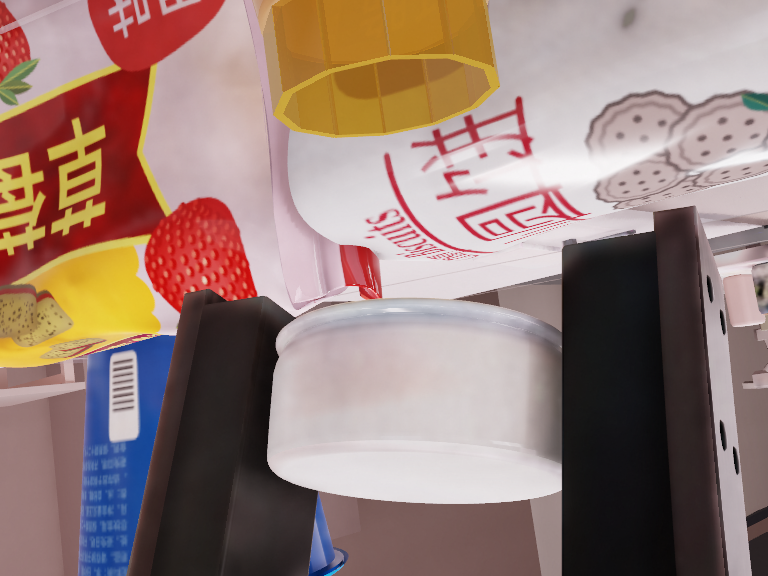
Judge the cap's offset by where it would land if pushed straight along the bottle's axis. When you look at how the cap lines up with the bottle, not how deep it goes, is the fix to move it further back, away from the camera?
Yes
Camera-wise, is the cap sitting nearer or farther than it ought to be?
nearer
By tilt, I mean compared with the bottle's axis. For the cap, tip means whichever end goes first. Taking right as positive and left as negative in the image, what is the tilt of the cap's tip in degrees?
10°
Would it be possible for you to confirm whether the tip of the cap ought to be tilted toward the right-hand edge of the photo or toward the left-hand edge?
It ought to be tilted toward the left-hand edge.
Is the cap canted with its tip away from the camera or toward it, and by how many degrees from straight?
Tip away from the camera, 16°
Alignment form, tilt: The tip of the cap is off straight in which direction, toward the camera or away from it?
The tip is off straight by 16° away from the camera.
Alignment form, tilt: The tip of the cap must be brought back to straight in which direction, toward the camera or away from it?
The tip must be brought back 16° toward the camera.
